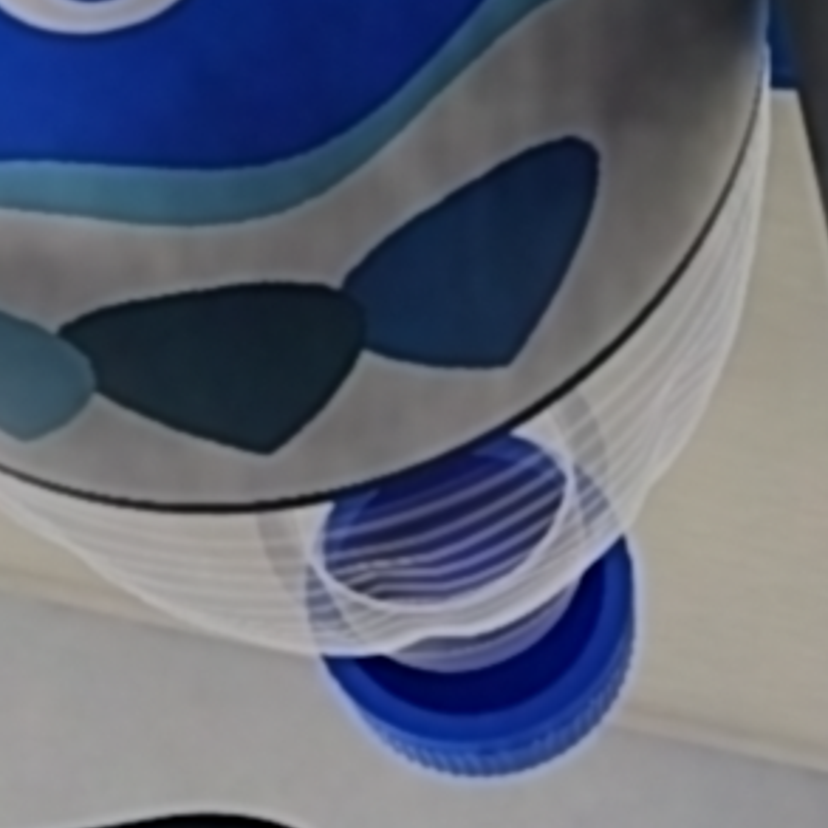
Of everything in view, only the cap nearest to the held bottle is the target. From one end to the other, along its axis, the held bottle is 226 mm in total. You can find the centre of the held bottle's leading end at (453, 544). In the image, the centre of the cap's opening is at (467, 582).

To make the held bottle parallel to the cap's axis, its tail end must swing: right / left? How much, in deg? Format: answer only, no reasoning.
Right, 1°
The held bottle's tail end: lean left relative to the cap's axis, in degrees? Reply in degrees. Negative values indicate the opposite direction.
1
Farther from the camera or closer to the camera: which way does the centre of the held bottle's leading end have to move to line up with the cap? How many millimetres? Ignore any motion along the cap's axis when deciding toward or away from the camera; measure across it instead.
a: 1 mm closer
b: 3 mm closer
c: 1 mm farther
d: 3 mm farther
b
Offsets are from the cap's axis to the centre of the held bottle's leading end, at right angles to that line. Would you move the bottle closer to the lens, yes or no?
Yes
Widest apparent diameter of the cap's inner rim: 273 px
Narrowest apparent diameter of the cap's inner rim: 257 px
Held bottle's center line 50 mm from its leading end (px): (372, 338)
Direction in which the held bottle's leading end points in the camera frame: [0.13, 0.37, 0.92]
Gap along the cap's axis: 2 mm
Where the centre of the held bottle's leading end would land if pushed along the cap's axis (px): (455, 550)
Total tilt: 1°
